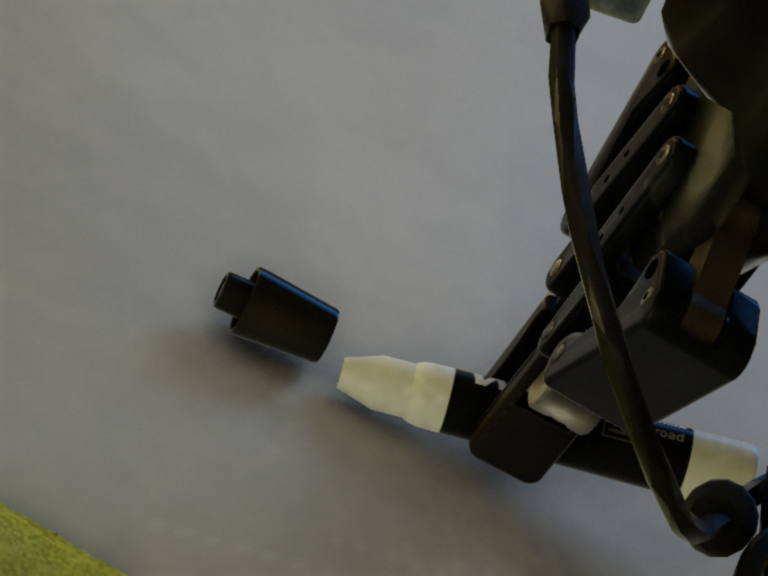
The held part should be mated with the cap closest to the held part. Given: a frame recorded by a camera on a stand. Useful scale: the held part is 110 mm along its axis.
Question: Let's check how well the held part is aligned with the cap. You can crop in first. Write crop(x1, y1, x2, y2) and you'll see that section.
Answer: crop(240, 230, 500, 490)
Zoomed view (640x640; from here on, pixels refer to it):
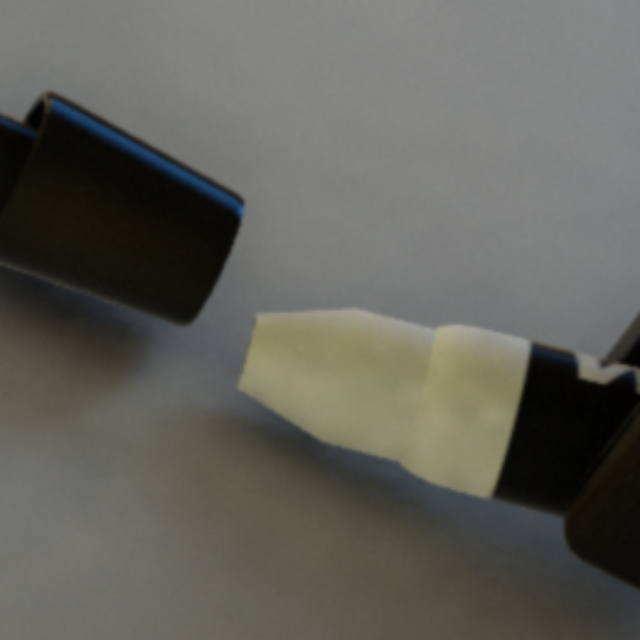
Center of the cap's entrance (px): [211, 261]
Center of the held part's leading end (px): [247, 350]
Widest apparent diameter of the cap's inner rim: 138 px
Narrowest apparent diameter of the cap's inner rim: 21 px
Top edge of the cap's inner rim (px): [239, 197]
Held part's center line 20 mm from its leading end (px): [430, 399]
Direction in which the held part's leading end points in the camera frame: [-0.97, -0.26, -0.03]
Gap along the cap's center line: 6.8 mm
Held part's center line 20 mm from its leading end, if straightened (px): [417, 427]
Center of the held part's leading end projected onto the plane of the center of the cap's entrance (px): [189, 324]
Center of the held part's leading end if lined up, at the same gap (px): [269, 287]

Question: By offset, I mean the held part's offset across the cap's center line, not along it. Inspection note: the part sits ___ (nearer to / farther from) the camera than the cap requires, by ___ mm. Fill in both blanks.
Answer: Nearer to, 4.0 mm

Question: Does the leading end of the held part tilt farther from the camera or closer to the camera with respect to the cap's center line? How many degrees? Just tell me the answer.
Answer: 8 degrees farther

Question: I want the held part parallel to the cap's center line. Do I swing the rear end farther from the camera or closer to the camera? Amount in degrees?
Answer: 8 degrees farther

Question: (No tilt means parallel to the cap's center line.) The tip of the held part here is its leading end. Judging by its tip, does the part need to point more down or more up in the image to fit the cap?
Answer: up
